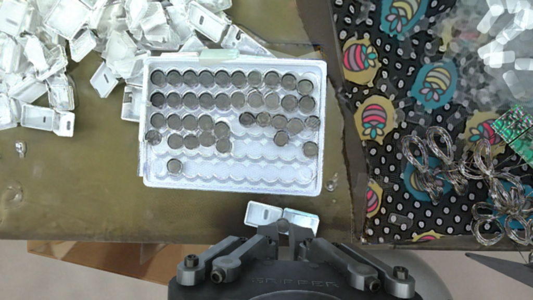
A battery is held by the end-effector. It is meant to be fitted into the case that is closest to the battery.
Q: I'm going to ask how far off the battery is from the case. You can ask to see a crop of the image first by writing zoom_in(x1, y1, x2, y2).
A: zoom_in(230, 170, 330, 270)
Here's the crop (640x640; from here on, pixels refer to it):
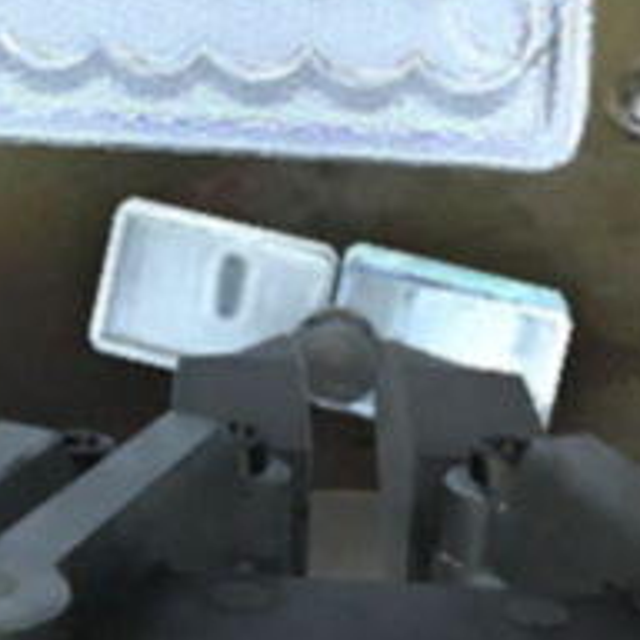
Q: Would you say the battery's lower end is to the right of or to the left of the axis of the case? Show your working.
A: Leading end at [334, 350], case at [441, 359]
Gap along the axis ≈ 3.5 mm
Pushed straight in, it lands at [336, 341]
Its miss has a component of 106.6 px to the left
Scale that way ≈ 8.55 px/mm
Offset = 106.6 / 8.55 = 12.5 mm
Final answer: Left
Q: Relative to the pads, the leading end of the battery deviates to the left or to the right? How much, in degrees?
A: Unclear from this view: somewhere between 23° left and 7° right. I'd look again from closer, or from another side.
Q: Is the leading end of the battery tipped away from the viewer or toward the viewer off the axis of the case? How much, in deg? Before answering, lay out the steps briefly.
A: Leading end at [334, 350]
10 mm back along its center line: [337, 380]
If it were straight, that would be at [330, 379]
The difference has a component of 0.5 px away from the viewer
At about 8.81 px/mm, that's 0.5 / 8.81 = 0.1 mm
Its rear end leans asin(0.1 / 10) = 1° that way, so its leading end points toward the viewer
Final answer: 1° toward
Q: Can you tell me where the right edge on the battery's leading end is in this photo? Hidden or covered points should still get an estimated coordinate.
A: [384, 354]
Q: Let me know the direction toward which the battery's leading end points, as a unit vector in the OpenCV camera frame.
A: [0.02, -0.08, 1.00]
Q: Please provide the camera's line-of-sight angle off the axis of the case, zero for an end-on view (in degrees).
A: 18
